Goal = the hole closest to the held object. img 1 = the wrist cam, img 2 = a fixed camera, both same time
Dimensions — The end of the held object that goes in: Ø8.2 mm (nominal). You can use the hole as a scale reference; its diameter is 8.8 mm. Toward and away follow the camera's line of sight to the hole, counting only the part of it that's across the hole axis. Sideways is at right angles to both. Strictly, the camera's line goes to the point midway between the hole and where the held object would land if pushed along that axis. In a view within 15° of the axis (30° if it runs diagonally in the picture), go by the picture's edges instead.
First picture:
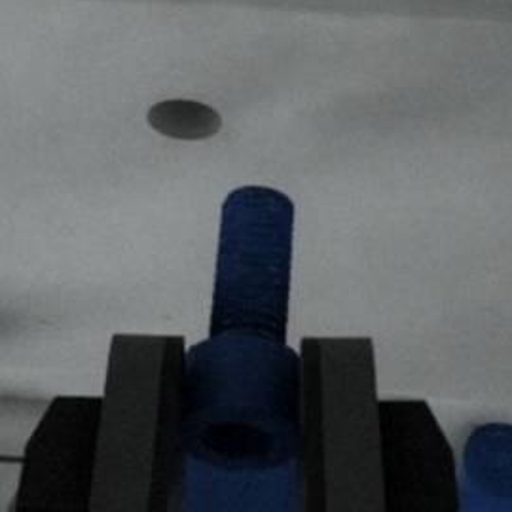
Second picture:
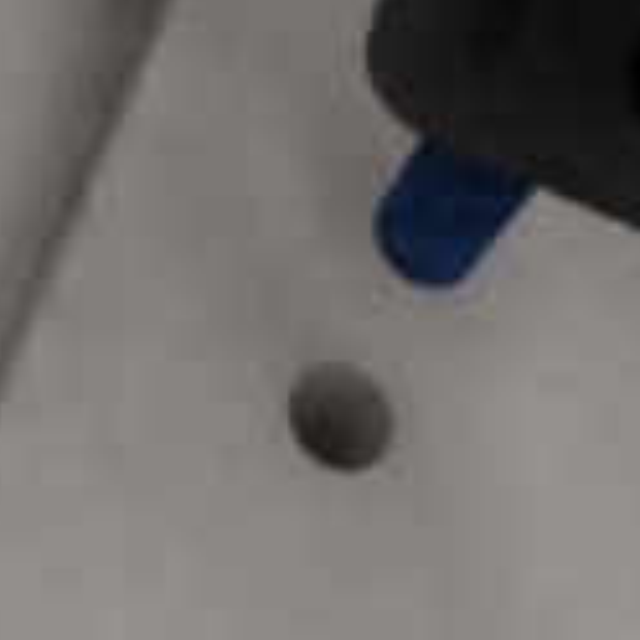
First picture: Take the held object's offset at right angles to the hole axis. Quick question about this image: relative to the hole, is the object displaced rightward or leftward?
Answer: It's displaced rightward.

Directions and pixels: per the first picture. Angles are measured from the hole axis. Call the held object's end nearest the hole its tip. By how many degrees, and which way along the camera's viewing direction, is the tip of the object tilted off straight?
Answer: 9.6° away from the camera

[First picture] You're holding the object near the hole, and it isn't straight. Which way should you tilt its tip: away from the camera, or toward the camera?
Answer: toward

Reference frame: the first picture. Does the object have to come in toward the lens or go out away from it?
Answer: out

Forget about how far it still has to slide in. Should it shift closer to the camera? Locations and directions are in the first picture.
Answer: No
